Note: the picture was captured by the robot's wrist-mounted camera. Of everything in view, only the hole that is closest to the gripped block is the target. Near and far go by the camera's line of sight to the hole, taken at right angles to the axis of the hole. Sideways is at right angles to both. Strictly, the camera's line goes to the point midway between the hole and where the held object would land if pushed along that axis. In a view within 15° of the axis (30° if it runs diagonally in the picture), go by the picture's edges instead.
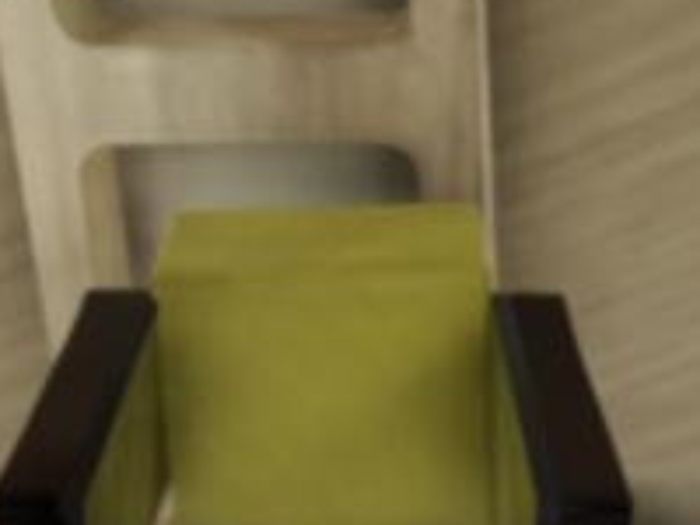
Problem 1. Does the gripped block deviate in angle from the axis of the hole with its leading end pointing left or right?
Left

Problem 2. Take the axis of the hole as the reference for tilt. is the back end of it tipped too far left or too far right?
right

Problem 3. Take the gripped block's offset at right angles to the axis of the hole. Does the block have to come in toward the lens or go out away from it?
out

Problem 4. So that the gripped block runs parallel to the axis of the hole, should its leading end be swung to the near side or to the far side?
Near side

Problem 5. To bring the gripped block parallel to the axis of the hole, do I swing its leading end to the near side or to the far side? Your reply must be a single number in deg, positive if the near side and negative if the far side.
3.9

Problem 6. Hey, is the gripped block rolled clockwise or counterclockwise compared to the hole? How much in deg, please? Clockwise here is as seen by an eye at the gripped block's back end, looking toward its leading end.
1.3° clockwise

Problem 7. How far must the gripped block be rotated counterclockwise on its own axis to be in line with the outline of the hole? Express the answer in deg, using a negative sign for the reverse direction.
1.3

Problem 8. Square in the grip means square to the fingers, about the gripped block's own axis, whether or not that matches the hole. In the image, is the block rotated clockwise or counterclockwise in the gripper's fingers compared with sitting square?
counterclockwise

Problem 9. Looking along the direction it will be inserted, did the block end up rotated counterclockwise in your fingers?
Yes

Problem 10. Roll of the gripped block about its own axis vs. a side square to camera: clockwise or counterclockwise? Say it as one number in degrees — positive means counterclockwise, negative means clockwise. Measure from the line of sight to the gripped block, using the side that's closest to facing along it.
6.8

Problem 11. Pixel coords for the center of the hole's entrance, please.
(259, 300)

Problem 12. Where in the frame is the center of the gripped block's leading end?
(333, 336)

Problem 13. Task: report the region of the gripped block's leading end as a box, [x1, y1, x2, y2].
[172, 198, 481, 463]

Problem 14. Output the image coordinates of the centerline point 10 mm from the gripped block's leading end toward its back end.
(329, 383)

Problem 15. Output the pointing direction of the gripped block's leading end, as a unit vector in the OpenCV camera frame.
[-0.02, -0.36, 0.93]

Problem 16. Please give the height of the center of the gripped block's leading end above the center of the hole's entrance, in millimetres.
11.7

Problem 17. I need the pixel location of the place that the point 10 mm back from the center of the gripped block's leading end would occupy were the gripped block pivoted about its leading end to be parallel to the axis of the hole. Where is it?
(315, 384)

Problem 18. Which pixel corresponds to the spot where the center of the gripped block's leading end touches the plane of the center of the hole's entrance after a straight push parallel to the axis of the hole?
(350, 286)
